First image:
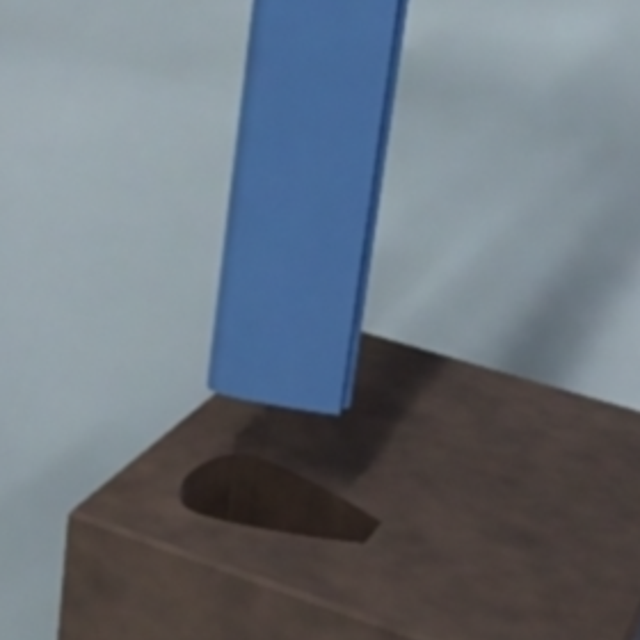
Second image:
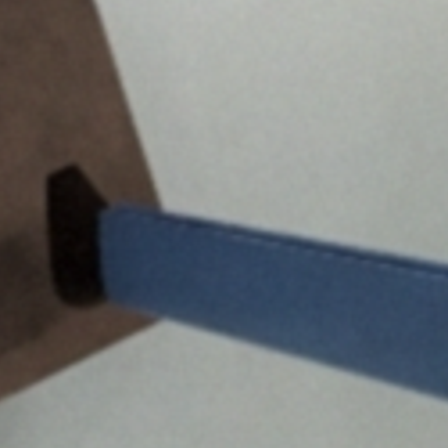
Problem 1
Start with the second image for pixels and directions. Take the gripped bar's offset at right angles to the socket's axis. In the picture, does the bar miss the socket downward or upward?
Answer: It misses downward in the picture.

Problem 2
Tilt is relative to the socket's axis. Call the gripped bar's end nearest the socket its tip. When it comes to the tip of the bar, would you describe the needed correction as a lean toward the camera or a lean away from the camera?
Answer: Toward

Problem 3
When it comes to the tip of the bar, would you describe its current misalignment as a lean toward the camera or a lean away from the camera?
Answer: Away

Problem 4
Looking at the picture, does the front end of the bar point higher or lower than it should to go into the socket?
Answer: higher
